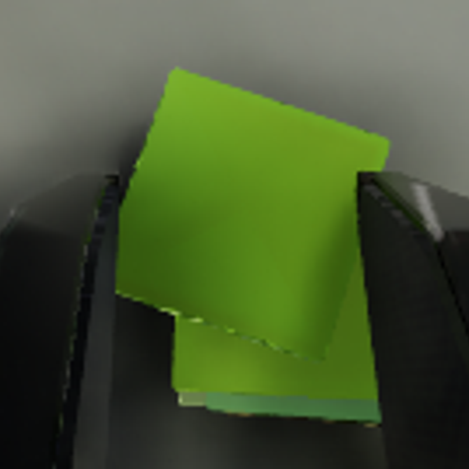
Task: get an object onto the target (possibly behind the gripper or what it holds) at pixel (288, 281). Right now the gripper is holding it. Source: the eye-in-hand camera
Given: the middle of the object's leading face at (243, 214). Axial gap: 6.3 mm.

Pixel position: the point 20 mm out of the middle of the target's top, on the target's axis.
(289, 258)
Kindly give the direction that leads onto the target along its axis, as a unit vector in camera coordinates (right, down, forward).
[0.08, 0.24, 0.97]
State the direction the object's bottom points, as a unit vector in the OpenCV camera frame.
[-0.03, 0.23, 0.97]
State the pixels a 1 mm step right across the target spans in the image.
8.4
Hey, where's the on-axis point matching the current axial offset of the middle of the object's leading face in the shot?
(288, 275)
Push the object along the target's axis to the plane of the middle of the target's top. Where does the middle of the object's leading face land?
(245, 224)
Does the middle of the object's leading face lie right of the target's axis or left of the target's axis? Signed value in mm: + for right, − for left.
-5.0
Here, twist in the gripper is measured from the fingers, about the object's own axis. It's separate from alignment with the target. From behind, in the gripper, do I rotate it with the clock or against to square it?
against
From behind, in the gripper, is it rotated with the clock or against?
with
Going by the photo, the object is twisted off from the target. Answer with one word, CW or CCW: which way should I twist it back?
CCW
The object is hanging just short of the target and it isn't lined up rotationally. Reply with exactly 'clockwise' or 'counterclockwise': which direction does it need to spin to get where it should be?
counterclockwise
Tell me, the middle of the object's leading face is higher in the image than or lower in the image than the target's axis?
higher
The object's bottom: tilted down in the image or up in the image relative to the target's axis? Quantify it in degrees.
Can't tell exactly from this view: probably between 18 deg up and 13 deg down. I'd look again from closer, or from another side.
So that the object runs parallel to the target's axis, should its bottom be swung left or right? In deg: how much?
Unclear from this view: probably between 0 deg and 31 deg right. I'd look again from closer, or from another side.
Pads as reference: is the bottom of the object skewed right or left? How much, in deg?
Can't tell exactly from this view: somewhere between 14 deg left and 16 deg right. A closer look or another angle would help.
